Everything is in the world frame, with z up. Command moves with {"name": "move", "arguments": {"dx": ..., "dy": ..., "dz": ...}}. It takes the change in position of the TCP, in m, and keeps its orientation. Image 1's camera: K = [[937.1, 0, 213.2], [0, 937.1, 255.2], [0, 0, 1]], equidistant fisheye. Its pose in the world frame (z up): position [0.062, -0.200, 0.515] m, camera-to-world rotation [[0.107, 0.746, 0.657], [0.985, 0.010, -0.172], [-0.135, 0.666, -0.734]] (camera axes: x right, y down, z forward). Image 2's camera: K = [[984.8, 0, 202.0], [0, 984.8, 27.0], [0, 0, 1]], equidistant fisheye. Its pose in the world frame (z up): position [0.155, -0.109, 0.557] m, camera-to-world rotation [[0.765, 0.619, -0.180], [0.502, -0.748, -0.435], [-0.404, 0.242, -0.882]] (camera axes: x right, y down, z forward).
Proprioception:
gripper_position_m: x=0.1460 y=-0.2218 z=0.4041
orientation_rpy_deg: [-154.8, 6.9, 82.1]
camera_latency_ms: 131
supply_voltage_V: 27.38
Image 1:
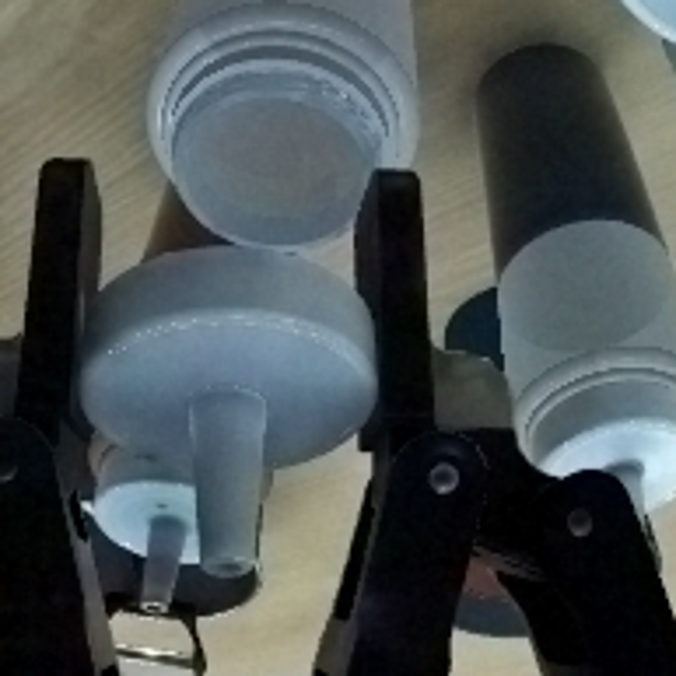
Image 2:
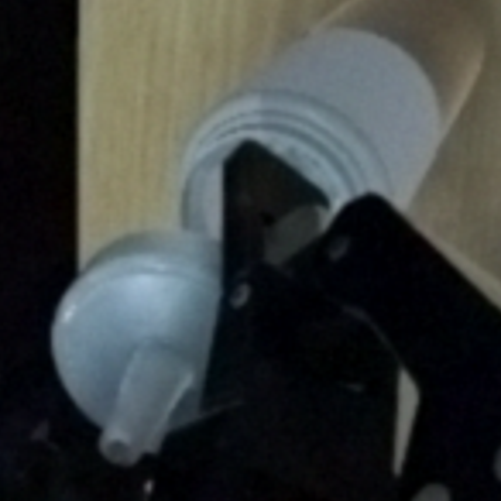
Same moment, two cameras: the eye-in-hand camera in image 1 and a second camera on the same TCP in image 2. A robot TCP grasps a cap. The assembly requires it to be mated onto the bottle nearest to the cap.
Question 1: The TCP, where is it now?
x=0.1460 y=-0.2218 z=0.4041

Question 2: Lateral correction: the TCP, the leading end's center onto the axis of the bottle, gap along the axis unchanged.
{"name": "move", "arguments": {"dx": -0.0019, "dy": 0.0035, "dz": 0.0000}}
